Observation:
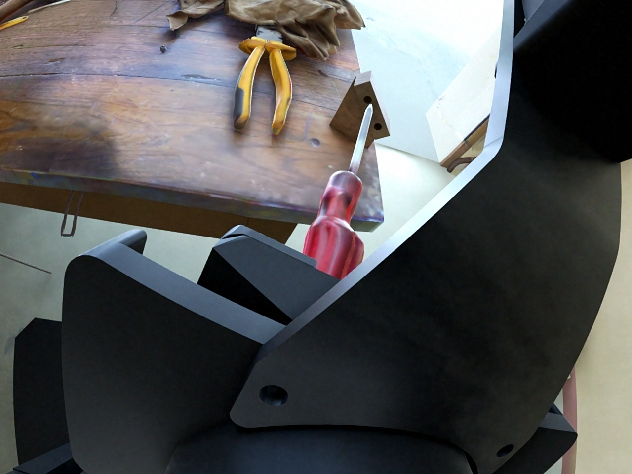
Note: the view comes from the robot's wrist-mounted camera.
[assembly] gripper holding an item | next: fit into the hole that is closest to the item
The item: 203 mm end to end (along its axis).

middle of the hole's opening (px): (367, 99)
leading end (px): (370, 105)
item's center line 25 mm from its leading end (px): (366, 119)
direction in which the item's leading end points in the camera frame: [0.27, -0.77, 0.59]
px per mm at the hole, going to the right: 1.2
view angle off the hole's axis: 19.3°
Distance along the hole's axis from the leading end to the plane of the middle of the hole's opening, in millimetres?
Unclear at this size: probably 0 to 13 mm. A closer look would settle it.
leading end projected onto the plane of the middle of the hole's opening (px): (370, 103)
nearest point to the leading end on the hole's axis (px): (367, 101)
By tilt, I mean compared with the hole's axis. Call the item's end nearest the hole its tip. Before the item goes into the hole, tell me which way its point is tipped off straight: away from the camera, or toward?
Toward
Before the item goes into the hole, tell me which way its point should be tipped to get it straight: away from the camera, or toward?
Away
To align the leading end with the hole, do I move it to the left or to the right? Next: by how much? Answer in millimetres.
2.8 mm left
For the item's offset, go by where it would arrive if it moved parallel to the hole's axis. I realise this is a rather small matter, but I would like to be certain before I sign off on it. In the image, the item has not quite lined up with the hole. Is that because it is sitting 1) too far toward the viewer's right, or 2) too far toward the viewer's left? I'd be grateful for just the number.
1
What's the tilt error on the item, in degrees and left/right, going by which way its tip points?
5.5° right
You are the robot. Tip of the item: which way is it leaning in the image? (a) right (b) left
a
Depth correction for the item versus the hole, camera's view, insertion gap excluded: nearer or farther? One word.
nearer
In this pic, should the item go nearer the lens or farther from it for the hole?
Nearer
